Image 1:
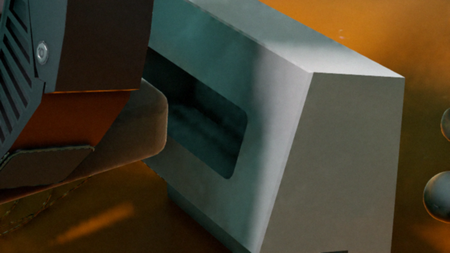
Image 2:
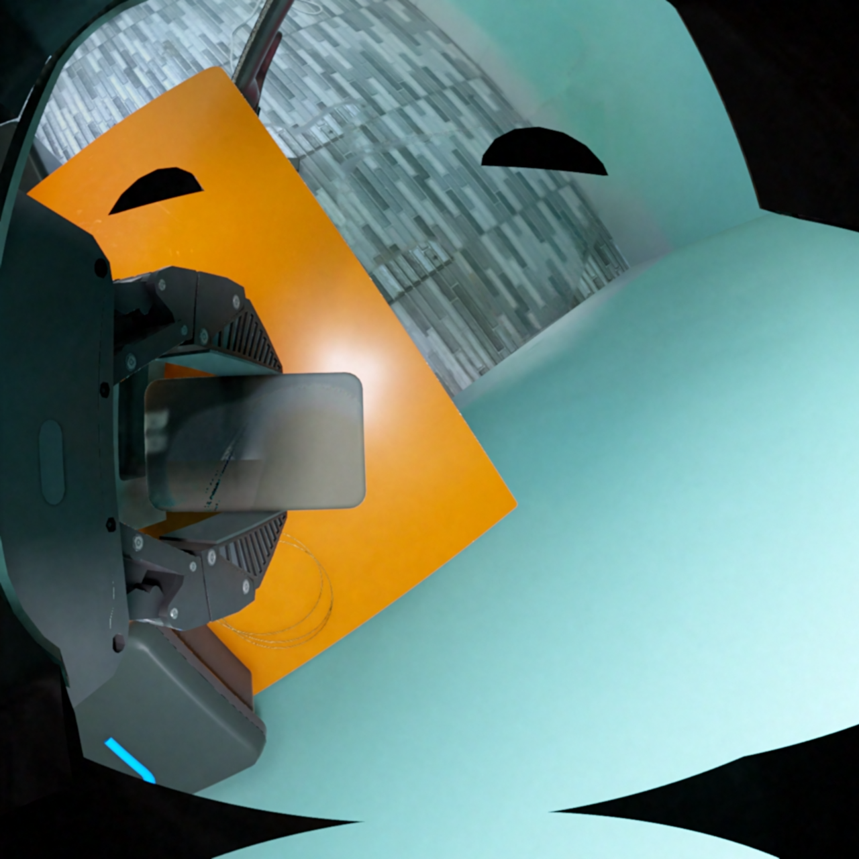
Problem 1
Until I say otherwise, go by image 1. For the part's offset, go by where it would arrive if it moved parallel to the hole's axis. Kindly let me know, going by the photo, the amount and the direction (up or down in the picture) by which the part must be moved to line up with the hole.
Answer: Down, 6.3 mm

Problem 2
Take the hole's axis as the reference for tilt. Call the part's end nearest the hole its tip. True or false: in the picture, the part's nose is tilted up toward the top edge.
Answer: True

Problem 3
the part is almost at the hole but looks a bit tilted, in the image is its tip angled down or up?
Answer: its tip is angled up.

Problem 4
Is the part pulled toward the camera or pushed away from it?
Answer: pushed

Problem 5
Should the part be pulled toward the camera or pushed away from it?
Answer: pulled

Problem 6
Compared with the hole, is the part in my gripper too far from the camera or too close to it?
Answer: It's too far from the camera.

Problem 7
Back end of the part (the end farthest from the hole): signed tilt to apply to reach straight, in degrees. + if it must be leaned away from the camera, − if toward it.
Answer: -3°

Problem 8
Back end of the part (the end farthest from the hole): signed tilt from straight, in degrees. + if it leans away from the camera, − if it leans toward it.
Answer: 3°

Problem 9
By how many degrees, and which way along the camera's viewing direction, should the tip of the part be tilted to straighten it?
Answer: 3° away from the camera

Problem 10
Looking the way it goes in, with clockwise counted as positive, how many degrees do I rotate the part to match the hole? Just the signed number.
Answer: -3
